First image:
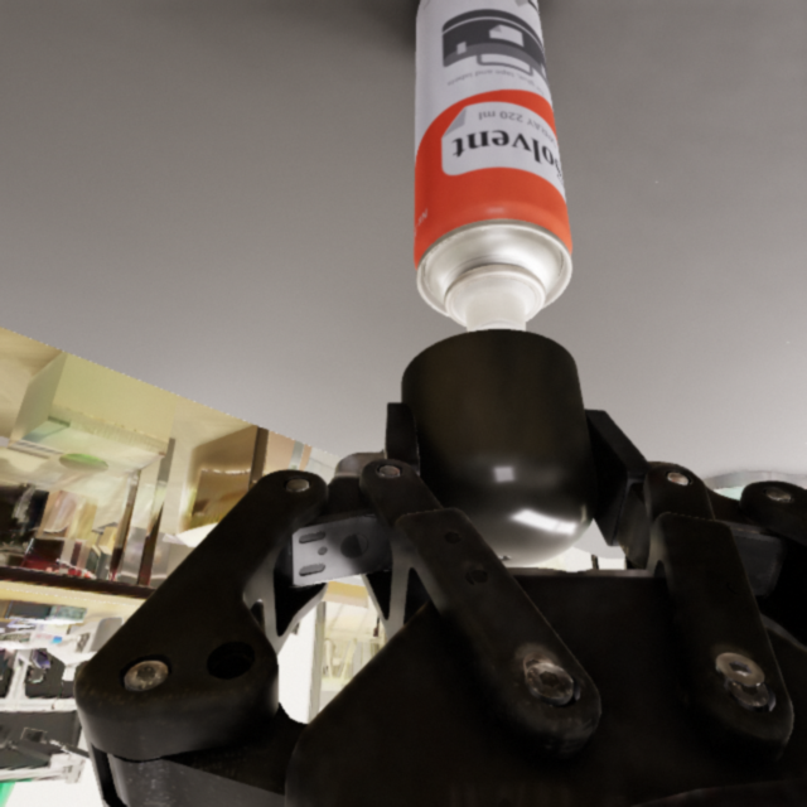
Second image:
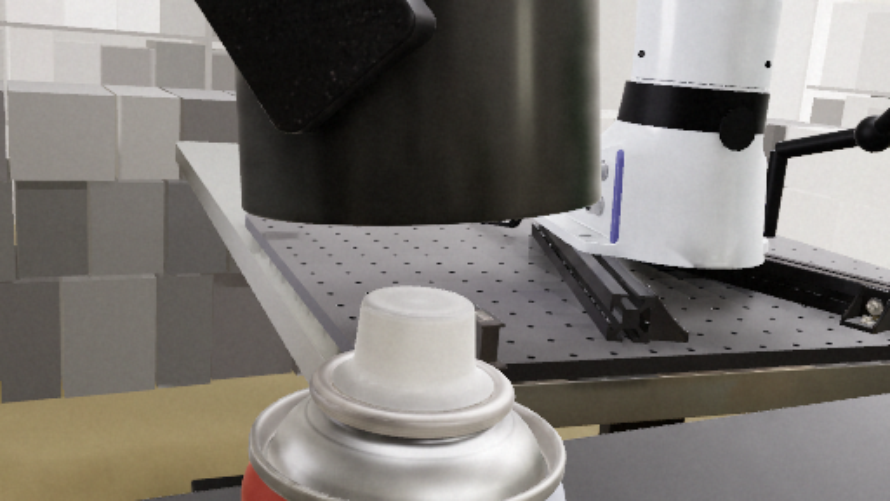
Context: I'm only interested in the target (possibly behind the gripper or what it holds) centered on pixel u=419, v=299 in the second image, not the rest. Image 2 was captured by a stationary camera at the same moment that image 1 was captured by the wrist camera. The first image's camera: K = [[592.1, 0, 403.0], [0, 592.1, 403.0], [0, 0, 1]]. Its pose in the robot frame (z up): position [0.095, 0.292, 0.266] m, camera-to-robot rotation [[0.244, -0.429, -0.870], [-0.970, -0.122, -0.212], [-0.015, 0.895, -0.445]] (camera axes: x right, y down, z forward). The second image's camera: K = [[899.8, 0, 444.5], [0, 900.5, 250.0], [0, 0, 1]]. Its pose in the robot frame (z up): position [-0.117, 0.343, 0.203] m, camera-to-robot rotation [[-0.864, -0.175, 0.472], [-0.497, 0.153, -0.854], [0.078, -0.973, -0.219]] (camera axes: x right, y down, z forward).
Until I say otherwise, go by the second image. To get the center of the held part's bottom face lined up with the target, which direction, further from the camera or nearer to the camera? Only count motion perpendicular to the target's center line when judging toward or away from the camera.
Further
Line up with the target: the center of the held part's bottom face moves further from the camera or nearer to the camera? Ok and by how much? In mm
3.4 mm further
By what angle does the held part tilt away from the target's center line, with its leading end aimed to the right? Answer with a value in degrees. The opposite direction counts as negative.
6
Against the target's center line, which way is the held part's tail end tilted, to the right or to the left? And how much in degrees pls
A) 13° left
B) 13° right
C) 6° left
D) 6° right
C
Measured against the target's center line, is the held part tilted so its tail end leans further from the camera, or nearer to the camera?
Further
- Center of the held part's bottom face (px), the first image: (488, 384)
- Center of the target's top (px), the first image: (496, 337)
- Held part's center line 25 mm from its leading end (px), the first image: (494, 458)
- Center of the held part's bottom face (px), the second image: (422, 199)
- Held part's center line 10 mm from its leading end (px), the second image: (420, 131)
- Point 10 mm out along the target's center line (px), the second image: (423, 236)
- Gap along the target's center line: 16.3 mm
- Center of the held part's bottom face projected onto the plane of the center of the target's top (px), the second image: (414, 305)
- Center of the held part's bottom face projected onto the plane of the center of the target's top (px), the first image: (485, 338)
